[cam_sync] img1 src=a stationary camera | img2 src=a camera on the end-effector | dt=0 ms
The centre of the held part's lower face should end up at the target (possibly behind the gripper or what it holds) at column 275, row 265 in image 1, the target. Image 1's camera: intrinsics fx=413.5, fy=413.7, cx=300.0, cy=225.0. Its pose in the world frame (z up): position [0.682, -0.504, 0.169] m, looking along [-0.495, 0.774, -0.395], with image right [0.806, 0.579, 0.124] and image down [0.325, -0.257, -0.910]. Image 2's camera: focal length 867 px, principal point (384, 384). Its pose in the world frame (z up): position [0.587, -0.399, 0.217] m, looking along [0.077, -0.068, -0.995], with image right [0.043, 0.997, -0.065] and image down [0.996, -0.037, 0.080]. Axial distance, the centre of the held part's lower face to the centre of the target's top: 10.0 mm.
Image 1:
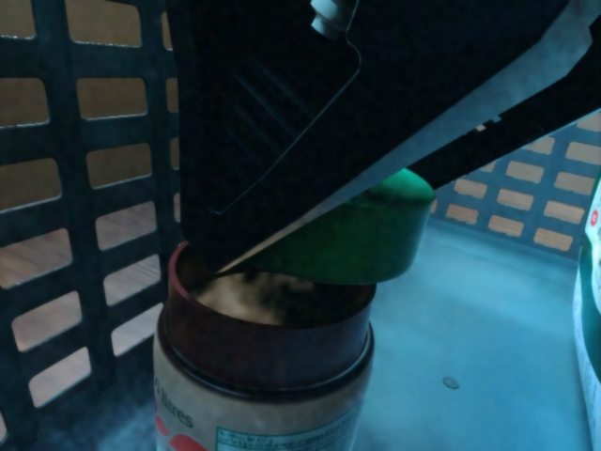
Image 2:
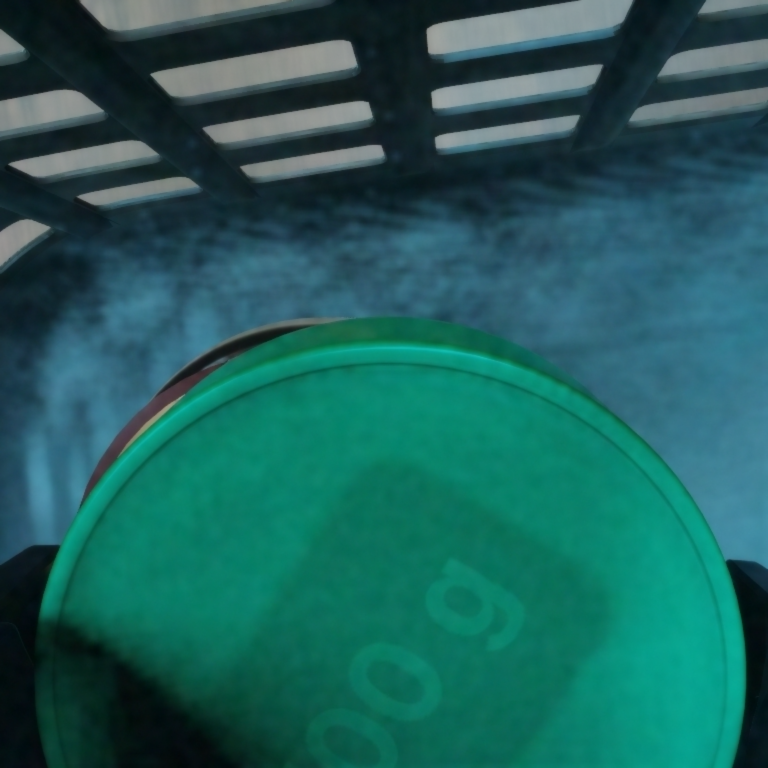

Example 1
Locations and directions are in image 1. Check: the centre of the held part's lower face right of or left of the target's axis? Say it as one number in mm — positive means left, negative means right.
-7.1

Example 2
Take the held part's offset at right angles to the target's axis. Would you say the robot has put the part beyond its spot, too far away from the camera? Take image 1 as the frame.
Yes

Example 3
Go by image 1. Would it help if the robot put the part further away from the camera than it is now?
No

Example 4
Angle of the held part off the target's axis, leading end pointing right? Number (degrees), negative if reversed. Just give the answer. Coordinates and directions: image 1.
-5

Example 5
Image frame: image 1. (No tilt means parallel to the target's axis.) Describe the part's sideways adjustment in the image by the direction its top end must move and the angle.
Left, 5°
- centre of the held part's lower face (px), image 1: (305, 223)
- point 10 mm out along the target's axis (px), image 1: (278, 233)
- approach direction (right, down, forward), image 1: [-0.12, 0.91, 0.39]
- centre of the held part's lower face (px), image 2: (388, 609)
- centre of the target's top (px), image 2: (295, 583)
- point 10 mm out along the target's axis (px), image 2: (281, 609)
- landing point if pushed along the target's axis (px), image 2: (393, 583)
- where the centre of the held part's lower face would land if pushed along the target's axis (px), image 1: (300, 252)
